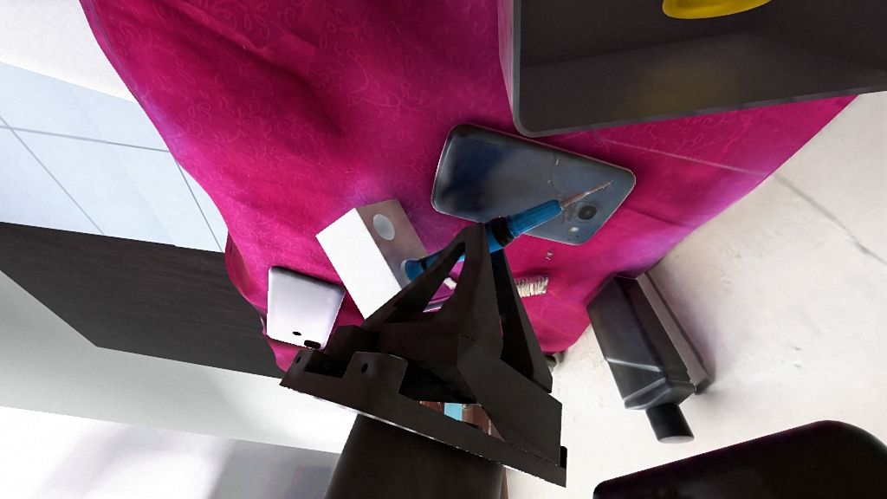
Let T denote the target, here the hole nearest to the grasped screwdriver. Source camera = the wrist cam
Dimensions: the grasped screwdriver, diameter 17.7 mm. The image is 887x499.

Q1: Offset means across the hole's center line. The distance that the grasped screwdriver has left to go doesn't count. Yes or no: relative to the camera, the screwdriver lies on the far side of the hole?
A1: Yes
